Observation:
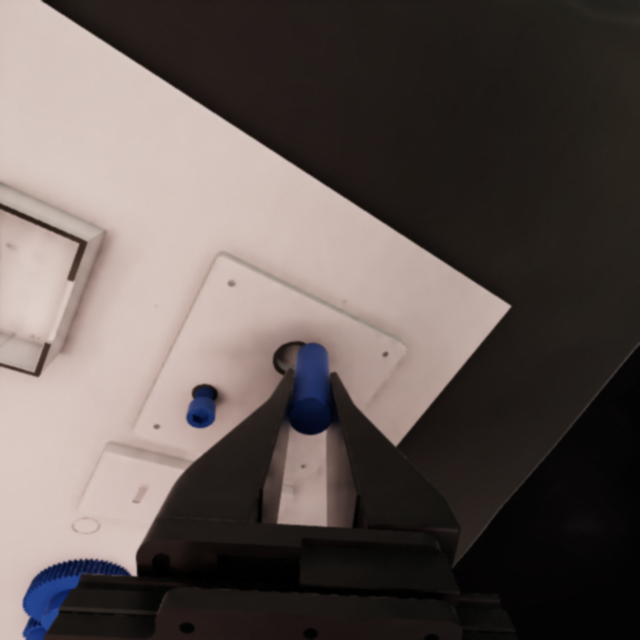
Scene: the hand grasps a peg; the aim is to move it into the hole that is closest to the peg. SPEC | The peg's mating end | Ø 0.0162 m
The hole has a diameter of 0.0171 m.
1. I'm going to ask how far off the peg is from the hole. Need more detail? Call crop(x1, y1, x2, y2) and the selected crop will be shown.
crop(240, 290, 390, 440)
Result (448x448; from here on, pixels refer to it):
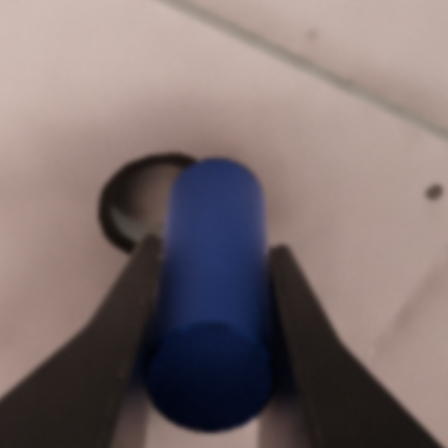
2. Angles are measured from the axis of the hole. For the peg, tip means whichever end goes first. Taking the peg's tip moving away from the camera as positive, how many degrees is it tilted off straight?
8.7°
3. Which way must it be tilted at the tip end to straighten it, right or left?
left
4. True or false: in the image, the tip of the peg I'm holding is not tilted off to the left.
True
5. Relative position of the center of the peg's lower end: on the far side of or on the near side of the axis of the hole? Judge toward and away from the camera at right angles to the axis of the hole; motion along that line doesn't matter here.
Near side
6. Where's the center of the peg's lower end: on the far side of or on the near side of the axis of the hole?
Near side
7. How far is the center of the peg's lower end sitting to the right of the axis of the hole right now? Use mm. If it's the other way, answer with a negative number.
9.4
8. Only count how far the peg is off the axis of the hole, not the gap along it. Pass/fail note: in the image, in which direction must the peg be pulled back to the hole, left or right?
Left
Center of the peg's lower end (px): [216, 200]
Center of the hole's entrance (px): [161, 207]
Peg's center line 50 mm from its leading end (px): [210, 382]
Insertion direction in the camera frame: [-0.19, -0.44, 0.88]
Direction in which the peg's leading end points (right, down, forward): [-0.01, -0.34, 0.94]
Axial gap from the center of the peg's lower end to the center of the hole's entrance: 7.1 mm
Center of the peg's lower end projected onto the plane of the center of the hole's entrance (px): [209, 178]
